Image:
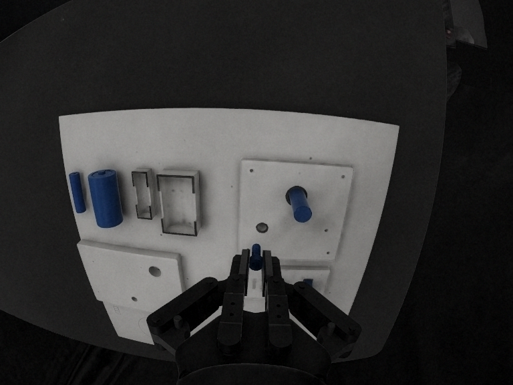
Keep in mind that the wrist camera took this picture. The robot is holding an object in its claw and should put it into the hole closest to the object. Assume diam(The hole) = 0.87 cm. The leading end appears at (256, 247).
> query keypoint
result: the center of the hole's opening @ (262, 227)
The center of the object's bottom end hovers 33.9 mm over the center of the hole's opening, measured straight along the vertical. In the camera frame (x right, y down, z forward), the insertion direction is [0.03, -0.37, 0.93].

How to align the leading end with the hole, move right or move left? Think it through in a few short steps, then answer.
Leading end at (256, 247), hole at (262, 227)
Gap along the axis ≈ 33.9 mm
Pushed straight in, it lands at (257, 229)
Its miss has a component of 4.8 px left
Scale that way ≈ 0.96 px/mm
Offset = 4.8 / 0.96 = 5.0 mm
Answer: right
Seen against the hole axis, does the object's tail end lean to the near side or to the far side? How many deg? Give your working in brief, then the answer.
If it were straight, the object would be seen about 34° from end-on
It's seen about 34° from end-on
Its tail end leans 34 - 34 = 0°
Answer: 0°
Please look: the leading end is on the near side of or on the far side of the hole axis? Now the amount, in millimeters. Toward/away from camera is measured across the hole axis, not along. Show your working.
Leading end at (256, 247), hole at (262, 227)
Gap along the axis ≈ 33.9 mm
Pushed straight in, it lands at (257, 229)
Its miss has a component of 1.4 px to the far side
Scale that way ≈ 0.83 px/mm
Offset = 1.4 / 0.83 = 1.7 mm
Answer: 1.7 mm to the far side
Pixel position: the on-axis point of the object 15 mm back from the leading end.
(256, 256)
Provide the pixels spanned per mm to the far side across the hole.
0.8
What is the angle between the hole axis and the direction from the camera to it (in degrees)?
30
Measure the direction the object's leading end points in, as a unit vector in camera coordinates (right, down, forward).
[0.01, -0.37, 0.93]
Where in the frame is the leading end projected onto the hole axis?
(261, 245)
